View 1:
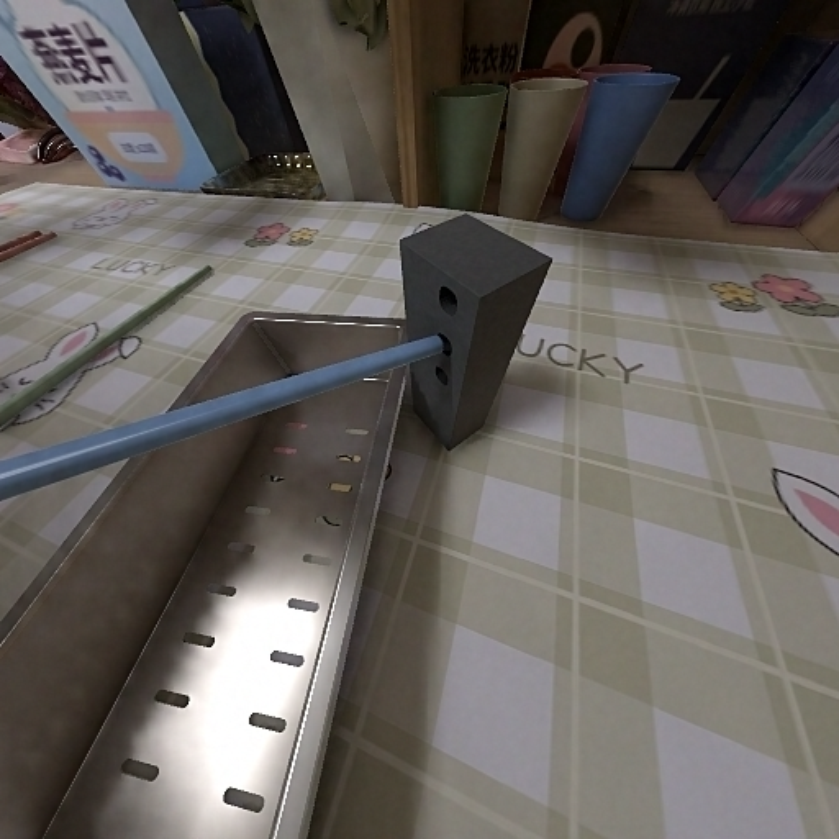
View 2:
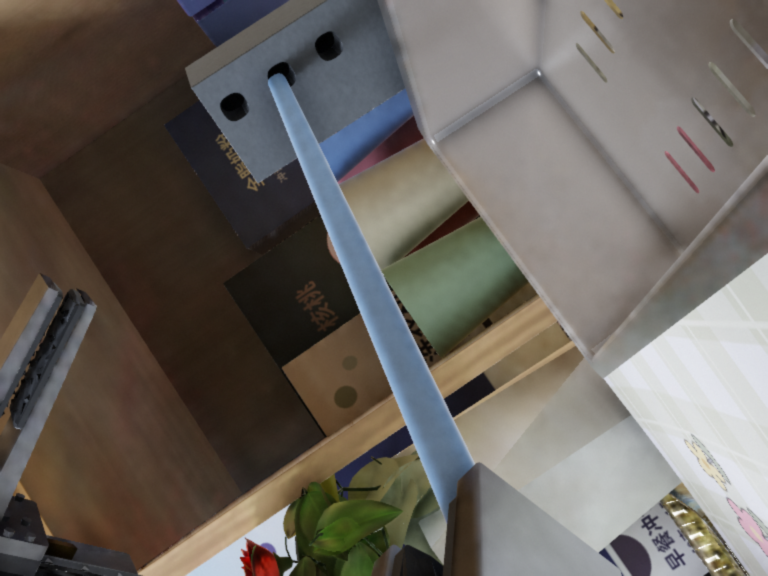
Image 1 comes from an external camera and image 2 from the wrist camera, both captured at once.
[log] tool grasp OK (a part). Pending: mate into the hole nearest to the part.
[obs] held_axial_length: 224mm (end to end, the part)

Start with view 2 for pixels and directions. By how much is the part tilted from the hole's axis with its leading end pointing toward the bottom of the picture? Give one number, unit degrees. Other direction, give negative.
-11
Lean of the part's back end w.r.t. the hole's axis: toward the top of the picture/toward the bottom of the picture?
down
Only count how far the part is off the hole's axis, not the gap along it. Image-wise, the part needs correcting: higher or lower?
Higher
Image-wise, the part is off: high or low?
Low
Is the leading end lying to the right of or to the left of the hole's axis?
left
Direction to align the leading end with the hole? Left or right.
right
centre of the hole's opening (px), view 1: (444, 345)
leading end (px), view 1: (440, 343)
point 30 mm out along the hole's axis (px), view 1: (361, 392)
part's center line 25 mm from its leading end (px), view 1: (362, 367)
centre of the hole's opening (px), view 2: (281, 76)
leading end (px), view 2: (277, 81)
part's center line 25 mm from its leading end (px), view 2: (296, 123)
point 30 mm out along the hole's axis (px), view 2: (303, 104)
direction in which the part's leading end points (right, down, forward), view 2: [-0.28, -0.60, 0.75]
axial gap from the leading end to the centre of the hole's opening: 1.6 mm
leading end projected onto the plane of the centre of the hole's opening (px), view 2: (276, 79)
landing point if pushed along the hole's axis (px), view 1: (444, 340)
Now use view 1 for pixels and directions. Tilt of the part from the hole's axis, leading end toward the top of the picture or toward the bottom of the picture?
down
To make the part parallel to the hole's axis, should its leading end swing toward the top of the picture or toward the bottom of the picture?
up
